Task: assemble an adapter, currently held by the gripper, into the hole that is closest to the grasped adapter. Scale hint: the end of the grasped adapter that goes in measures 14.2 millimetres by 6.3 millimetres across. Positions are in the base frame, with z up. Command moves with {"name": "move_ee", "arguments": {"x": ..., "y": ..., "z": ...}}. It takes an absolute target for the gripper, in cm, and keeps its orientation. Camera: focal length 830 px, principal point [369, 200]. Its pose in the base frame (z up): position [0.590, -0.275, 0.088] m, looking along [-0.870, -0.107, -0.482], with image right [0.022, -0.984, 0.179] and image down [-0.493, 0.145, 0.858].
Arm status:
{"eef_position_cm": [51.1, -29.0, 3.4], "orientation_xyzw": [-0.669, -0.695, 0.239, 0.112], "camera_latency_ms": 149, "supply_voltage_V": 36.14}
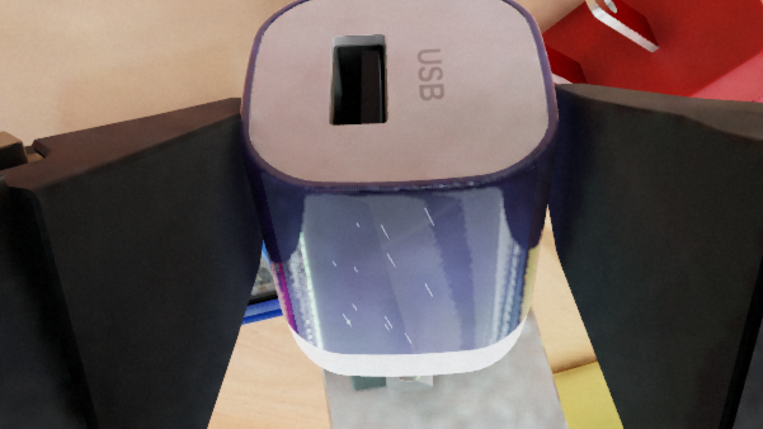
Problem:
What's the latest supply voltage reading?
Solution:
36.14 V
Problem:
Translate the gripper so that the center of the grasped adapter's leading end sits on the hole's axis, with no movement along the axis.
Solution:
{"name": "move_ee", "arguments": {"x": 51.1, "y": -28.5, "z": 3.0}}
